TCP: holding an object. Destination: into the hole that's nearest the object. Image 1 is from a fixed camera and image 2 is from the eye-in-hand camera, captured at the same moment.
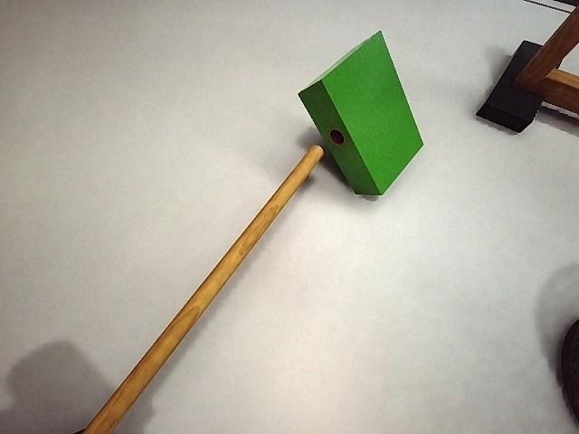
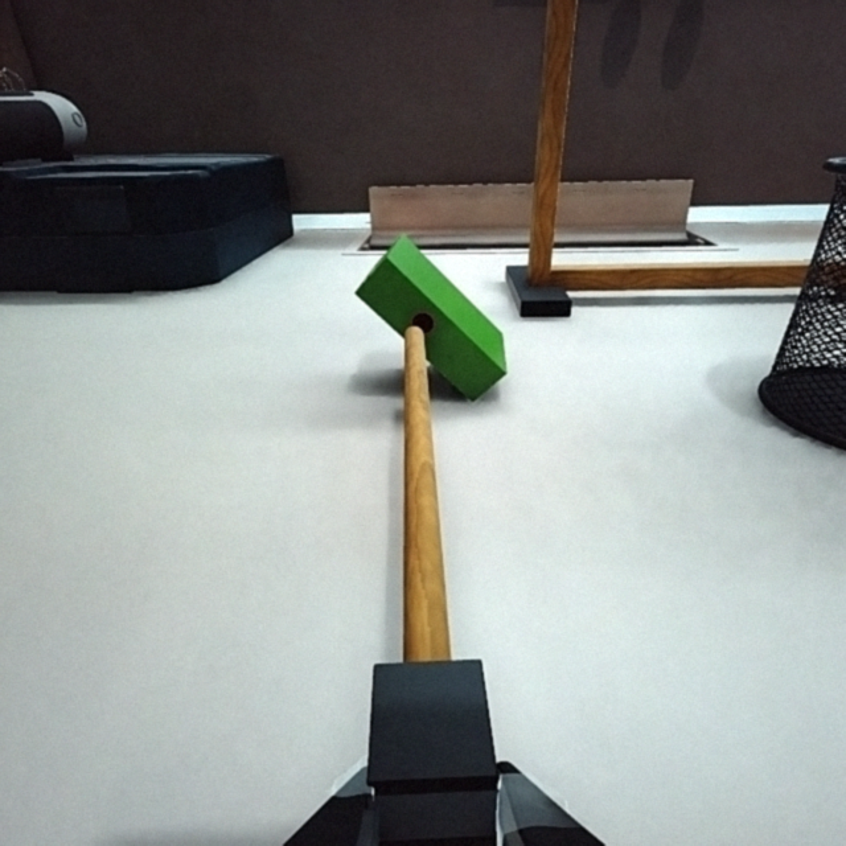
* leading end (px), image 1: [318, 149]
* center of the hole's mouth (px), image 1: [336, 137]
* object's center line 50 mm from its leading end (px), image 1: [265, 217]
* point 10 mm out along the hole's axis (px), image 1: [326, 147]
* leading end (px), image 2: [414, 334]
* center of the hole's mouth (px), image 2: [422, 323]
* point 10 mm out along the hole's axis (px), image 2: [420, 331]
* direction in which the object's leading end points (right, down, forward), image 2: [-0.03, -0.51, 0.86]
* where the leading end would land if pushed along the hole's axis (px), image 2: [417, 323]
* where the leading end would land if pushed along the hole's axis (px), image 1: [333, 134]
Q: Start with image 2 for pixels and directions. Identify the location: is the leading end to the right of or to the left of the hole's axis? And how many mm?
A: left, 2.4 mm
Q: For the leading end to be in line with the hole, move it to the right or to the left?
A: right
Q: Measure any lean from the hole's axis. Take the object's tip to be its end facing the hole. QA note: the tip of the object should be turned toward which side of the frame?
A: Right
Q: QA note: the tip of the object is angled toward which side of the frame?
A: Left
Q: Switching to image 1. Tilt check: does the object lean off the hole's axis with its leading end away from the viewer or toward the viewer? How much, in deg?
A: away, 3 deg
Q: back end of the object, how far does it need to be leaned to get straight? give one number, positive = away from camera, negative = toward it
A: +3°
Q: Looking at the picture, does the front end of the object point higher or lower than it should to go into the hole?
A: higher
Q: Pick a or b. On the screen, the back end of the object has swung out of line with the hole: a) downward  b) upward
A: a
